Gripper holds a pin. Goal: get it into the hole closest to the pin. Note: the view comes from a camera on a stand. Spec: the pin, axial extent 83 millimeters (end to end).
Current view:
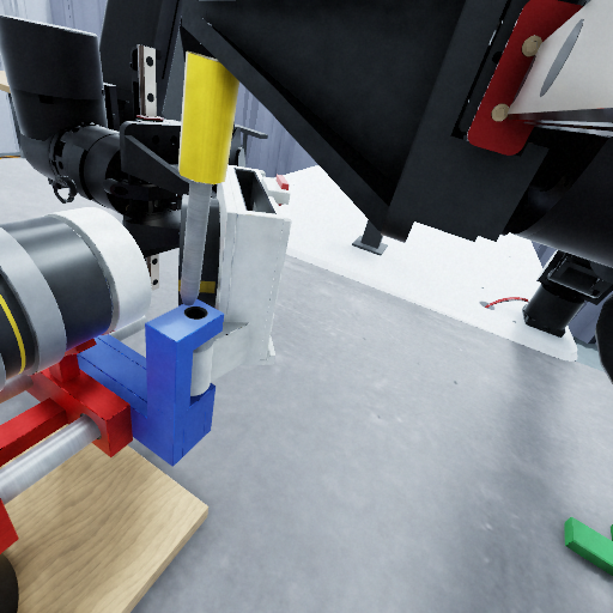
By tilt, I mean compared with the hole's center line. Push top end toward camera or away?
away
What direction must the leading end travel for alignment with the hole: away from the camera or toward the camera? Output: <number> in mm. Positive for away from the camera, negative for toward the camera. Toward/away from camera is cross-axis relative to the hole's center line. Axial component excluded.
-2.5
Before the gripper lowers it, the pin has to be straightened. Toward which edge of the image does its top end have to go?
Left
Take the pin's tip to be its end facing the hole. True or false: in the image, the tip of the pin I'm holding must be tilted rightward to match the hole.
True
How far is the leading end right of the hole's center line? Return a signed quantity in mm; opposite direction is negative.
-3.1
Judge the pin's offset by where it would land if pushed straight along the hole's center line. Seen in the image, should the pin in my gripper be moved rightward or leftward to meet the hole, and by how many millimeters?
Rightward, 3.1 mm
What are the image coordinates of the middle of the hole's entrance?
(196, 312)
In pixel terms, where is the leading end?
(188, 303)
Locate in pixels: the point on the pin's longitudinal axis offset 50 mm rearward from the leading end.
(201, 179)
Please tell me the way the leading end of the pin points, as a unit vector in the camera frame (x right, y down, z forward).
[-0.27, 0.80, 0.53]
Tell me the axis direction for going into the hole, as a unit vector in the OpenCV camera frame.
[-0.21, 0.83, 0.52]
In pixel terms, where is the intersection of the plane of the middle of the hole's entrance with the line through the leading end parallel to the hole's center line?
(188, 308)
